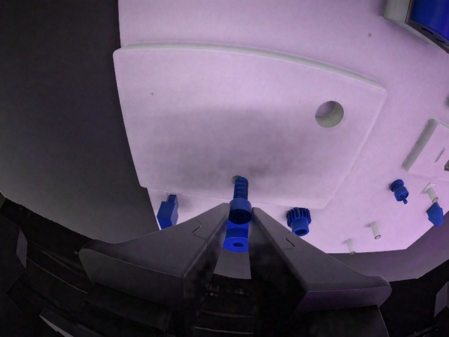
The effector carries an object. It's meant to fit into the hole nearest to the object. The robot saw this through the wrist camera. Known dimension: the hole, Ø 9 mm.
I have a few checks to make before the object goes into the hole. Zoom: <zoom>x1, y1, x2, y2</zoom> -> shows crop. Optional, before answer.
<zoom>200, 130, 300, 230</zoom>
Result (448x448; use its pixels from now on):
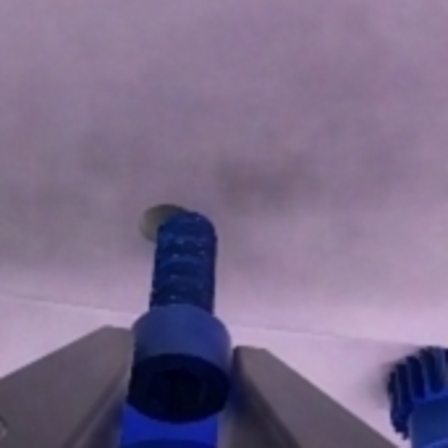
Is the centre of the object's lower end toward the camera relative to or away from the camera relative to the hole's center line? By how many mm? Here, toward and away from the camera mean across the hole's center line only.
toward, 8.6 mm
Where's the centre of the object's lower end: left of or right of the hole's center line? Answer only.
right
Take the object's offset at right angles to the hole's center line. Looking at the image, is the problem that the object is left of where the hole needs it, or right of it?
It's right of it.
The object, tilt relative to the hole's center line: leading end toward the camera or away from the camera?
away
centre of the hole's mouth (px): (168, 226)
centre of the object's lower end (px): (187, 234)
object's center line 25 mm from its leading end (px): (180, 368)
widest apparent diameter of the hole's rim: 59 px
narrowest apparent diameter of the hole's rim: 41 px
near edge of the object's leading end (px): (188, 210)
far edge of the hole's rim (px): (166, 246)
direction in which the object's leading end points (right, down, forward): [0.09, -0.58, 0.81]
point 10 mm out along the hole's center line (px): (164, 276)
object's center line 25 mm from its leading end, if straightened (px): (178, 385)
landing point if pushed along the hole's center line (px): (189, 186)
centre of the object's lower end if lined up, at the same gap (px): (164, 273)
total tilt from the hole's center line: 7 deg
